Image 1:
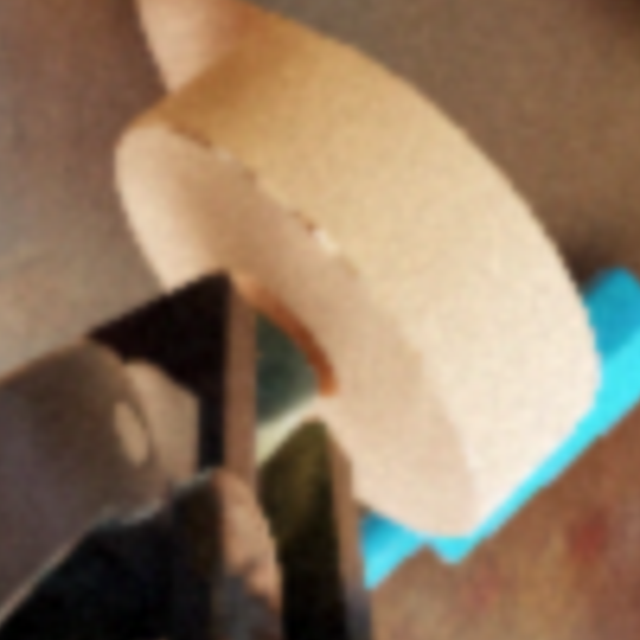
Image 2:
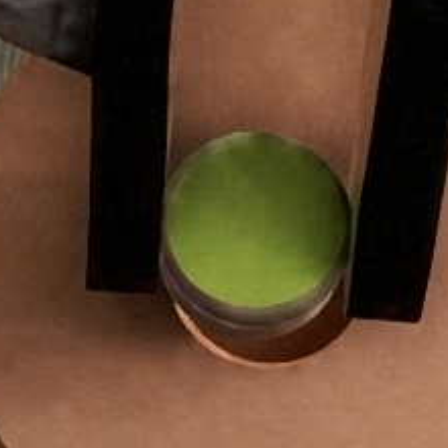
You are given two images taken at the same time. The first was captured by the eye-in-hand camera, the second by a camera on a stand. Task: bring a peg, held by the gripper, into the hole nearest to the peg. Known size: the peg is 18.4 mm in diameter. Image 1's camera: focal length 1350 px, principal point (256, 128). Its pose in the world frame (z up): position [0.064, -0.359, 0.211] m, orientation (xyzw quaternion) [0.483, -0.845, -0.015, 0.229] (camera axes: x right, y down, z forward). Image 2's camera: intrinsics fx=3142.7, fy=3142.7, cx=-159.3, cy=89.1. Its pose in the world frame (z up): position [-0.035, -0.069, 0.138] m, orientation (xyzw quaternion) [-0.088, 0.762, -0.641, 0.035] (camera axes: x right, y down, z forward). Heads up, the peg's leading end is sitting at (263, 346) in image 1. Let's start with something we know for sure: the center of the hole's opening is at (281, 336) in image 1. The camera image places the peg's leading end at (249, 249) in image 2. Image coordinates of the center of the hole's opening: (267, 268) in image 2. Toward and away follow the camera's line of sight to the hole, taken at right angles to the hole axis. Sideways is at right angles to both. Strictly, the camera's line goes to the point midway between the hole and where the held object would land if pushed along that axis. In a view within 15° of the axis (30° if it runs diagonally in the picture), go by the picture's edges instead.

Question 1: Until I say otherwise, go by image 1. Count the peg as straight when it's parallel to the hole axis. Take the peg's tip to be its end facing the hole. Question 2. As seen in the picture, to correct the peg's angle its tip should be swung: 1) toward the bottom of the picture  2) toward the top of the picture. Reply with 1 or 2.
1

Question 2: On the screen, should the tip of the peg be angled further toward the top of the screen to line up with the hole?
No
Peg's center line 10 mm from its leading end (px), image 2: (252, 238)

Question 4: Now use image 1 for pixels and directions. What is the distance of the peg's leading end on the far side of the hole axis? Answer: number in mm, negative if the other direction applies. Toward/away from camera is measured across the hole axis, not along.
-3

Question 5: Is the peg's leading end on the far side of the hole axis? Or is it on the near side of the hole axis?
Near side

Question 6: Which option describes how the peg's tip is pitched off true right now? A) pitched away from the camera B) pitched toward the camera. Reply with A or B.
A

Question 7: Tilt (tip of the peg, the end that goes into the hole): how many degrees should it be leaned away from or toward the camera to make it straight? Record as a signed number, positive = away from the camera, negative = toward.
-4°
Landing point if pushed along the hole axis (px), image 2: (251, 249)
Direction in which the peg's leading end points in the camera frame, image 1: [0.64, -0.62, 0.45]
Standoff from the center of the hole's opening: 3 mm
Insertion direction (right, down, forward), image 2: [0.16, 0.04, 0.99]
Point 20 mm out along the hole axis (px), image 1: (162, 440)
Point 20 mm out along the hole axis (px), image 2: (261, 271)
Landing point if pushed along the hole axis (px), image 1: (283, 329)

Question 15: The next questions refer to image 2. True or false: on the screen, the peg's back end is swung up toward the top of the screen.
True

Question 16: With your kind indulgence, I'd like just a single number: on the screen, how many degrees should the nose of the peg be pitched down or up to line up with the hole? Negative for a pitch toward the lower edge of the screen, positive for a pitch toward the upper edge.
+7°
